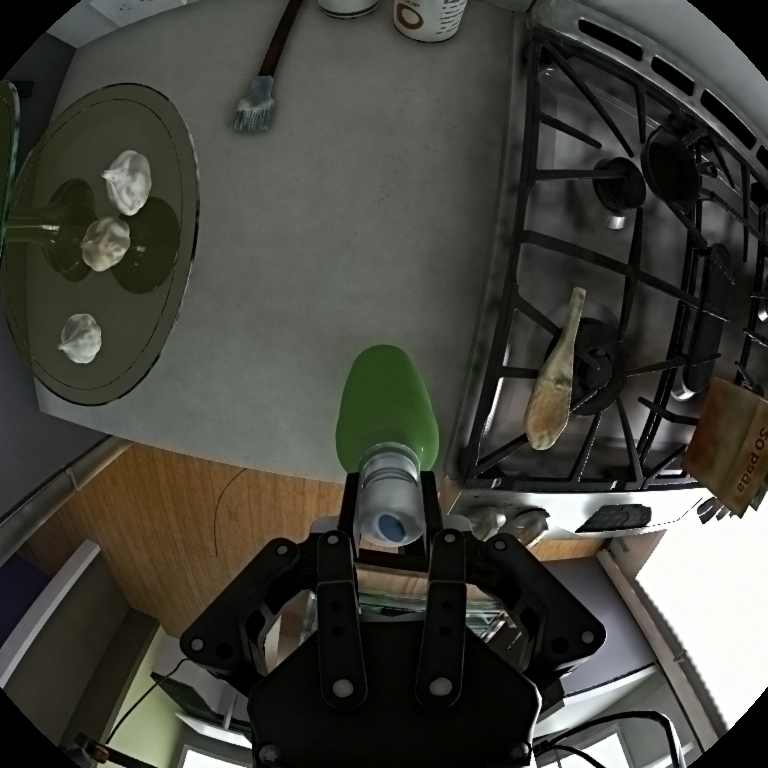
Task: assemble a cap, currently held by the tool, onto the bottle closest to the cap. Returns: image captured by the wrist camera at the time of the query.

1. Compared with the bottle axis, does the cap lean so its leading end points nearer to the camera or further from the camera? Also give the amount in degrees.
8° nearer
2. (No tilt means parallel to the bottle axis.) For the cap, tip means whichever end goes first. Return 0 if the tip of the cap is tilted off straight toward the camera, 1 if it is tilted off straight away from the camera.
0
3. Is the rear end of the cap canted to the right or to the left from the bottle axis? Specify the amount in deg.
1° left
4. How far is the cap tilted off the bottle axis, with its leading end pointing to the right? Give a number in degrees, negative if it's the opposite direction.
1
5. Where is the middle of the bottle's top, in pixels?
[390, 497]
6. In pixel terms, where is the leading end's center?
[391, 501]
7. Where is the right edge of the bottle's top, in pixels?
[417, 496]
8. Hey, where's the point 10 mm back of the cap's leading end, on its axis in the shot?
[391, 517]
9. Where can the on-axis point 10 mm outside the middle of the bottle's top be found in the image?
[391, 510]
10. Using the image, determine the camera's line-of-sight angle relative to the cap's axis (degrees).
47
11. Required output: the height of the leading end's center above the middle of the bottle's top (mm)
3.8
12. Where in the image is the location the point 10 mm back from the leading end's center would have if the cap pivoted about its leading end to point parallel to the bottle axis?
[392, 514]
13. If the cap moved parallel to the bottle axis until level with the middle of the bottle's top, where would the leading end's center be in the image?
[391, 496]
